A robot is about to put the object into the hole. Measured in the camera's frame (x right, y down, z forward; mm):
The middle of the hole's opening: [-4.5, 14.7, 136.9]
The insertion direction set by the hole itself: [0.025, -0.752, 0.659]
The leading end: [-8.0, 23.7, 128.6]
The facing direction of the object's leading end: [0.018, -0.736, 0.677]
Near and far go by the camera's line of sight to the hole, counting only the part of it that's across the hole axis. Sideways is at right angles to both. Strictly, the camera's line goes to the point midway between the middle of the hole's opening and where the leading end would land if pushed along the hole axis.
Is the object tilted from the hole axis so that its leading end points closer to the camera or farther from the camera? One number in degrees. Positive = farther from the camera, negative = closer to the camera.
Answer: +1

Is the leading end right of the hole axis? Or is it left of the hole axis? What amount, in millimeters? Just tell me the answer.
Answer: left, 3.2 mm

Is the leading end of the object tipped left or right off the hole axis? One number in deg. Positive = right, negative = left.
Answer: 0
